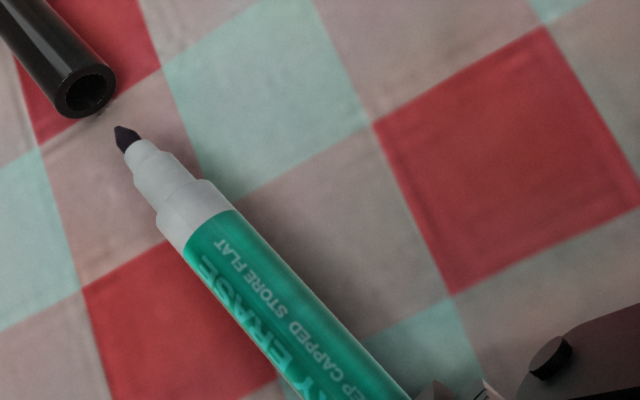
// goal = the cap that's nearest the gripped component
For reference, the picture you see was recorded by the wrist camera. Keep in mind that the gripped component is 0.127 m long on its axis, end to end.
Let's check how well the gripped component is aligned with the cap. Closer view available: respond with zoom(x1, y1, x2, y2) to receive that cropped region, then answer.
zoom(0, 10, 220, 230)
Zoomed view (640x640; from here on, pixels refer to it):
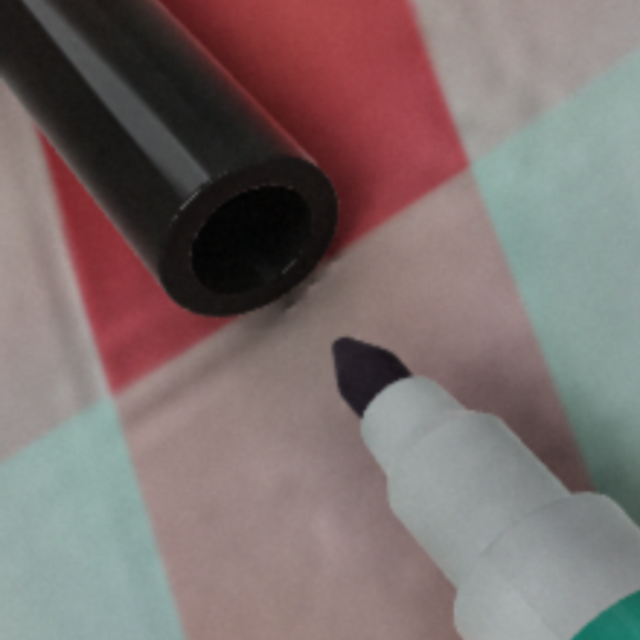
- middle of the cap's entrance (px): (253, 241)
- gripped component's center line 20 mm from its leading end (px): (487, 510)
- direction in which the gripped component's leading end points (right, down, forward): [-0.65, -0.66, 0.38]
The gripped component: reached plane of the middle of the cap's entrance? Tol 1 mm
no
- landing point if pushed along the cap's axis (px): (222, 207)
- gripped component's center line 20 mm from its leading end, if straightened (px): (484, 511)
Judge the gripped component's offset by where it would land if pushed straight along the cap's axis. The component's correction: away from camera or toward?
Away from the camera.
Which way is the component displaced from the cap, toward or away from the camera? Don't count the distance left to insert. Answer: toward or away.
toward
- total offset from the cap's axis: 5.4 mm
